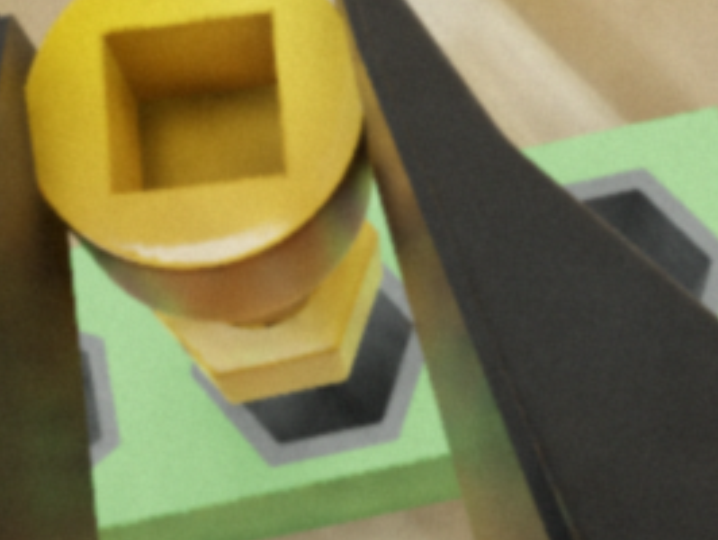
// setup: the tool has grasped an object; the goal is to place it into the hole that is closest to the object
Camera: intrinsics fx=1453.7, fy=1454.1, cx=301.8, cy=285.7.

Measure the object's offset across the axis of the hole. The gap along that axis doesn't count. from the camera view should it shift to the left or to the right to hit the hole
to the right
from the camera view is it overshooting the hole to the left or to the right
to the left
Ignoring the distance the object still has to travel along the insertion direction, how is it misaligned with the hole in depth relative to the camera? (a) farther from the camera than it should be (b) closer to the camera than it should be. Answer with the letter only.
b
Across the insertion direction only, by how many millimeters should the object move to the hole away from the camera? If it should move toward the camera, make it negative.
+2 mm
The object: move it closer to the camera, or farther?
Farther
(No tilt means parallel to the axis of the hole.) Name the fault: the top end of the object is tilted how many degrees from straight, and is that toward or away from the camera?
2 degrees toward the camera
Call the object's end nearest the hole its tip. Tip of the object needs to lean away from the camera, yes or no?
No
